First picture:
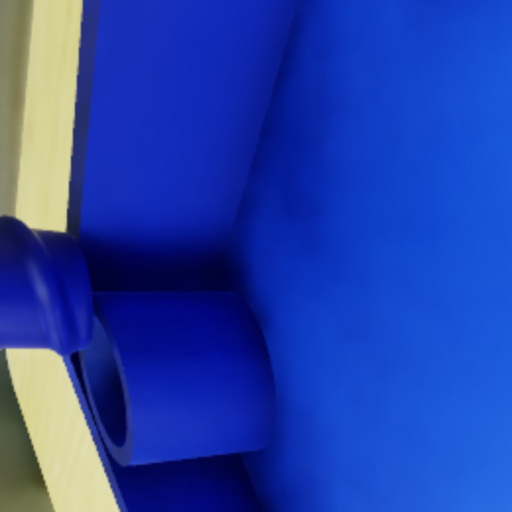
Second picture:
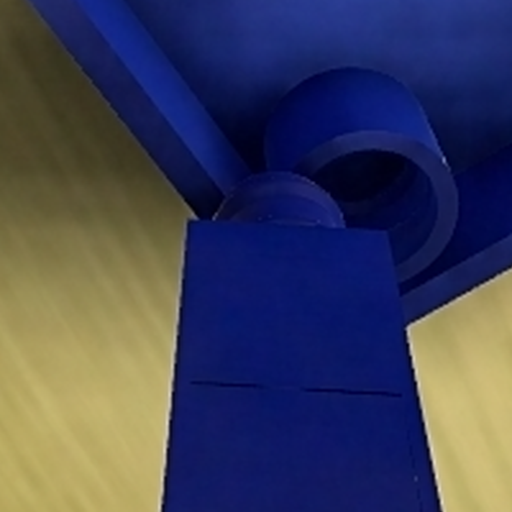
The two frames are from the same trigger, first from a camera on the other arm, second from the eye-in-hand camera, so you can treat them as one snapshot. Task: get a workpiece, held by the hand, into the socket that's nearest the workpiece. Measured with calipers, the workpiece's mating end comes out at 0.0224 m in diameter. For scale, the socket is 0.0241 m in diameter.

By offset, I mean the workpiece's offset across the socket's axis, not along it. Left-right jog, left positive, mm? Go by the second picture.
-15 mm

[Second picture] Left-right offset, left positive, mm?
15 mm

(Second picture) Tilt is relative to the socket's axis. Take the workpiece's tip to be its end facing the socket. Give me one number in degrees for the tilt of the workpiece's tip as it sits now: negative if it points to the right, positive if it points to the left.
-3.7°

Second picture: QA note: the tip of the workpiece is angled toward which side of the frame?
Right

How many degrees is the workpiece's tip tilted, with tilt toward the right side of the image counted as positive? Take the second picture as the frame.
3.7°
